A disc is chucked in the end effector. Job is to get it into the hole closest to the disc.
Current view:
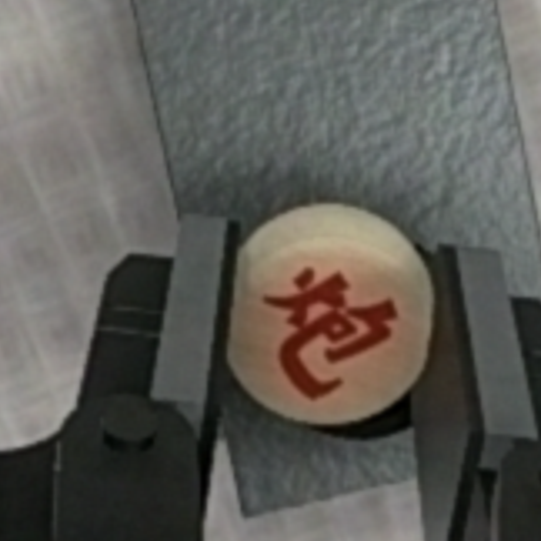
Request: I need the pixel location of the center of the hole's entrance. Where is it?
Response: (364,336)
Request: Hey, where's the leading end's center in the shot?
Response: (326,290)
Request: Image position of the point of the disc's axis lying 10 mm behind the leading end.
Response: (328,334)
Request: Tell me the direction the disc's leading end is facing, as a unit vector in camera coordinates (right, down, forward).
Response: [-0.04, -0.30, 0.95]
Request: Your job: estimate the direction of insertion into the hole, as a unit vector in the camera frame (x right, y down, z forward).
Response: [-0.11, -0.10, 0.99]
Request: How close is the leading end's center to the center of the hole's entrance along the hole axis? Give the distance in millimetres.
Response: 7 mm
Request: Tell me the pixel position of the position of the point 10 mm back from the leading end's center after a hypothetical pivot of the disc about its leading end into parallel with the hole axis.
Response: (334,316)
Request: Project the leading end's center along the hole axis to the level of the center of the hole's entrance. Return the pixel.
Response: (321,274)
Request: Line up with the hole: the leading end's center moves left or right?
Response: right
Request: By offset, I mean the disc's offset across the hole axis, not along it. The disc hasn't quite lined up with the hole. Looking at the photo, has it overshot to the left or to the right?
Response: It has overshot to the left.
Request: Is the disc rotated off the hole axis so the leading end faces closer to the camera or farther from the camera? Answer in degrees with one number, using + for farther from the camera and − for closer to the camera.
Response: -10.4
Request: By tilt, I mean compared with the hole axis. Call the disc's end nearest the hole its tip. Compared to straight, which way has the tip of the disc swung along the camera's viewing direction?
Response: Toward the camera
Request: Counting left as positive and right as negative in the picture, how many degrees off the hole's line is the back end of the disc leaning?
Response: 7.2°
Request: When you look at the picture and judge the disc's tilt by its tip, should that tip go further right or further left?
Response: The tip should go further left.
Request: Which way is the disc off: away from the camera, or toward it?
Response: toward
